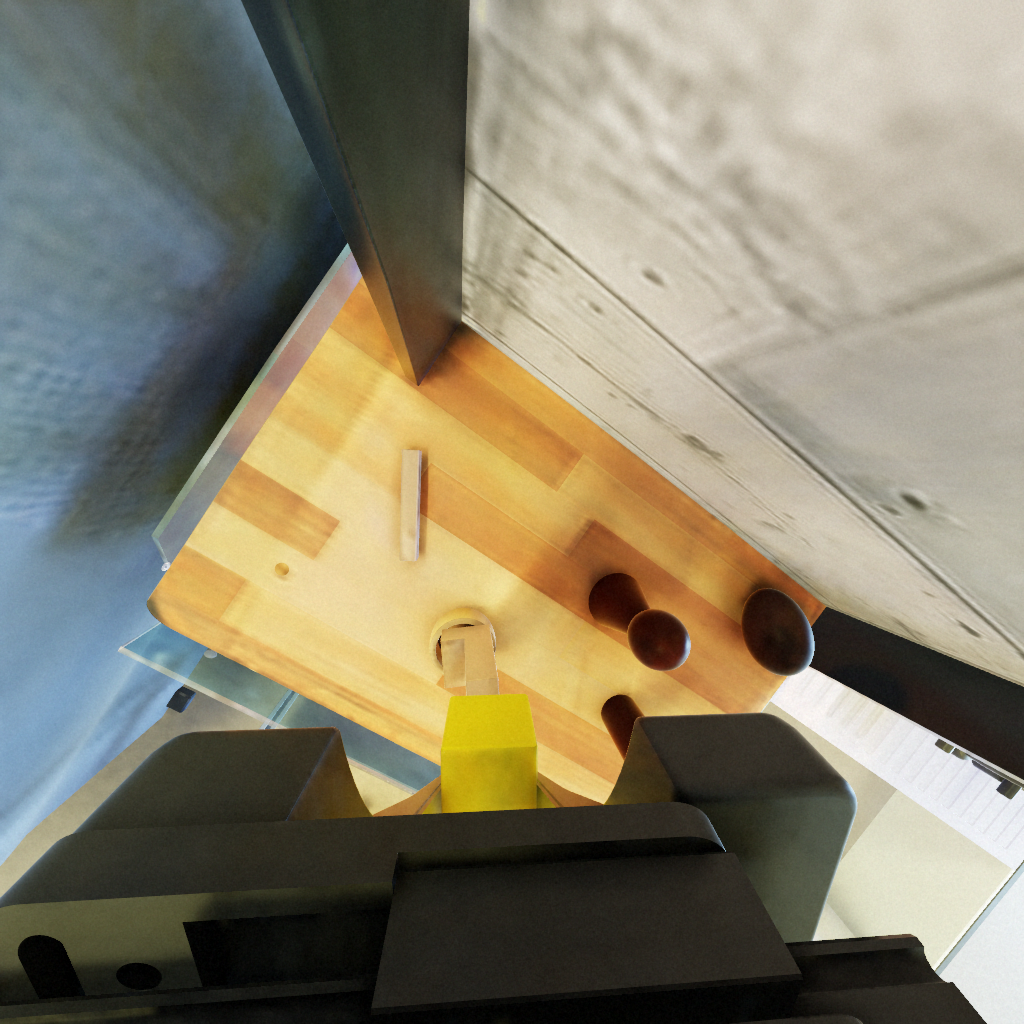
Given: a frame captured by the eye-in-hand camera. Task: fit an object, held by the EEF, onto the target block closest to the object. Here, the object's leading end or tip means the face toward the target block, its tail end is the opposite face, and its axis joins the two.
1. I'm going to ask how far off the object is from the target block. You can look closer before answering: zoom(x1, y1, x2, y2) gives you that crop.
zoom(370, 680, 610, 920)
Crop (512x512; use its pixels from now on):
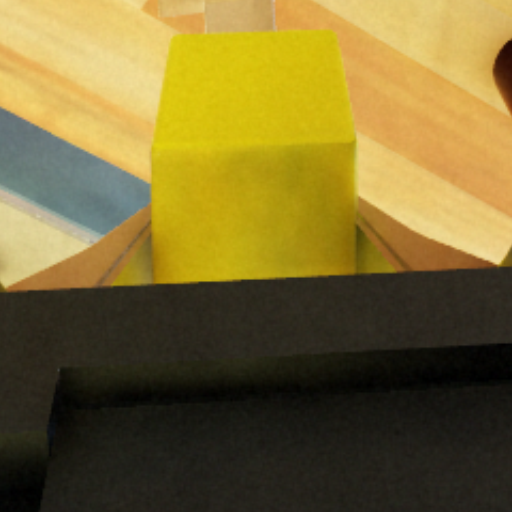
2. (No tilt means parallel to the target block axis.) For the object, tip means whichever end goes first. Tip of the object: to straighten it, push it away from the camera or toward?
Toward
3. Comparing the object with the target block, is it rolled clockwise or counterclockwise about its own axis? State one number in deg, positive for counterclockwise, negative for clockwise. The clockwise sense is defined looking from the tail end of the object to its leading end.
-4
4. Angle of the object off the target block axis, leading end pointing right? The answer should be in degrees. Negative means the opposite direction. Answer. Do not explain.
4
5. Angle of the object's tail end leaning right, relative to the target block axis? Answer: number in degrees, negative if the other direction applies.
-4
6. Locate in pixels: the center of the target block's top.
(241,60)
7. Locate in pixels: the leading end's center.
(254,191)
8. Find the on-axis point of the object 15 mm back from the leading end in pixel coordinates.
(254,263)
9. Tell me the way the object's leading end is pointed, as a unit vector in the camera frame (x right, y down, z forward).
[-0.06, -0.08, 0.99]
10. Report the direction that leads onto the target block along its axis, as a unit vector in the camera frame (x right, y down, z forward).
[-0.13, -0.14, 0.98]
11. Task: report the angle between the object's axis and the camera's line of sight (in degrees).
39°
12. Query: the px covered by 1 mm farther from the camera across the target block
4.2
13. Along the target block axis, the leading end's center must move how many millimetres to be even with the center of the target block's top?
35.6 mm
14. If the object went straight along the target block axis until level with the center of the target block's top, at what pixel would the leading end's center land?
(242,59)
